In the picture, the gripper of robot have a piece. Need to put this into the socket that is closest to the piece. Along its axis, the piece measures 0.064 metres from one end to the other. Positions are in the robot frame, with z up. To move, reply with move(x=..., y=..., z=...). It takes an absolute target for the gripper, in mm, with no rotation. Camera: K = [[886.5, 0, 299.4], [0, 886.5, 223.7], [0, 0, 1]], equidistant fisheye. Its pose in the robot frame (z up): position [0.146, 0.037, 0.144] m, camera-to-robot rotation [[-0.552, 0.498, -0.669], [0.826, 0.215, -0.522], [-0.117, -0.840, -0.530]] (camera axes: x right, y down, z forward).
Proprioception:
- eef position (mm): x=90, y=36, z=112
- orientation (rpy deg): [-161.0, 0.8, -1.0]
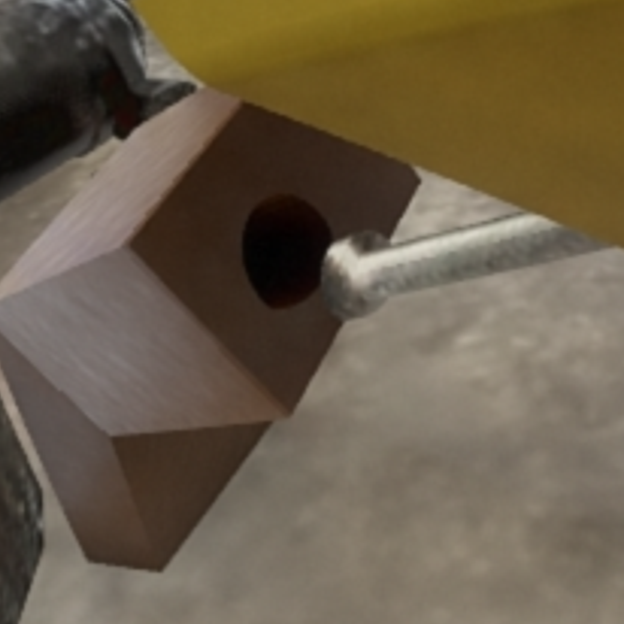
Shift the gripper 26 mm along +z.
move(x=90, y=36, z=138)
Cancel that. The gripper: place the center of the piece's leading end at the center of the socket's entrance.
move(x=92, y=31, z=115)
